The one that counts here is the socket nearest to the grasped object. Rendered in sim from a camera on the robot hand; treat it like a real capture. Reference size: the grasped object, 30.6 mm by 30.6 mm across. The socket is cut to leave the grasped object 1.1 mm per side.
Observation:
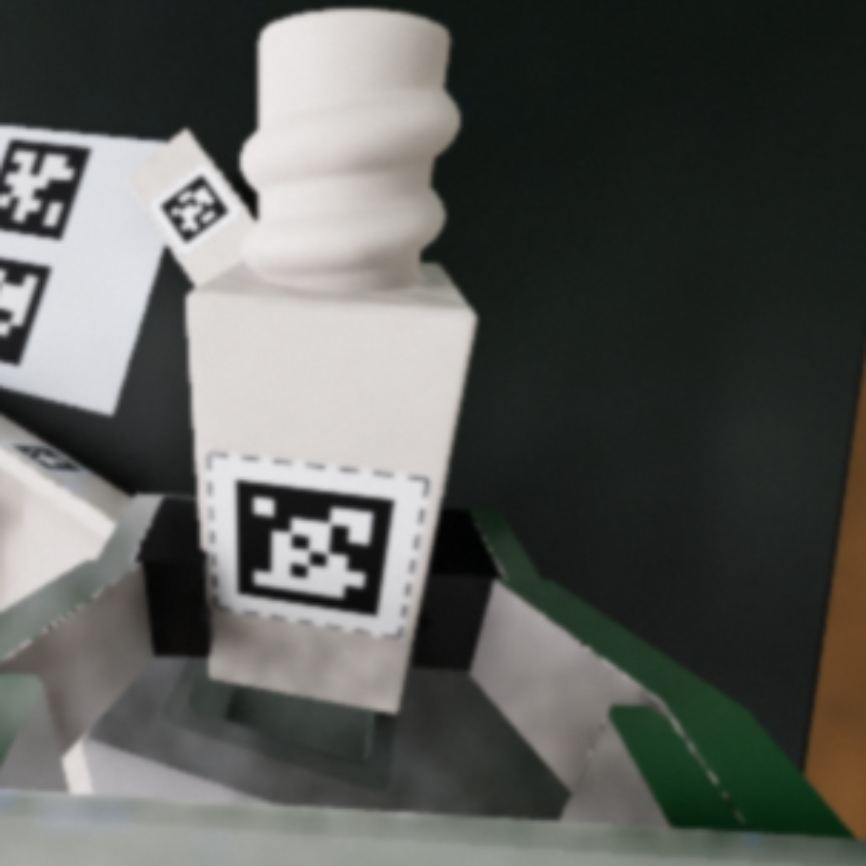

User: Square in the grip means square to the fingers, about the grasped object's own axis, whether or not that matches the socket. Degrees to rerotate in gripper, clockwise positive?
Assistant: -7.7°
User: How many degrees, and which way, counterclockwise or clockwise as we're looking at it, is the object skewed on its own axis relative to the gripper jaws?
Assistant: 7.7 degrees clockwise
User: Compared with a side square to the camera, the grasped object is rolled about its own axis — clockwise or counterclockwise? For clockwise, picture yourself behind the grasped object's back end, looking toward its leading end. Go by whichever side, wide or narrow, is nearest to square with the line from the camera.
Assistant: Clockwise
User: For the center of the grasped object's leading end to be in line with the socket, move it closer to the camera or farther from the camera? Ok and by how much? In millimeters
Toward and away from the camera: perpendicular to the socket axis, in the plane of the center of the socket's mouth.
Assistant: 2.5 mm farther
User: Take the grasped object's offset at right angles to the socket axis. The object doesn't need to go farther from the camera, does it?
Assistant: Yes, it does.
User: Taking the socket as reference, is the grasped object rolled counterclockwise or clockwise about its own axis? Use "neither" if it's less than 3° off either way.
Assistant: Counterclockwise
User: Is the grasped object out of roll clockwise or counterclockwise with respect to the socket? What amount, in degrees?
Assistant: 5.4° counterclockwise
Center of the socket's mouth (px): (296, 650)
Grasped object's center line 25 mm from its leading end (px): (320, 509)
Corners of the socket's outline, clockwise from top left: (246, 572), (385, 605), (369, 765), (183, 706)
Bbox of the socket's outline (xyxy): [183, 572, 385, 765]
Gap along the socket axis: 12.3 mm
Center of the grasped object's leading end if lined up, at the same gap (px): (299, 605)
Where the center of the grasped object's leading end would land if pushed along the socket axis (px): (308, 663)
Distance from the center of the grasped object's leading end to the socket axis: 3.6 mm
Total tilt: 0.7°
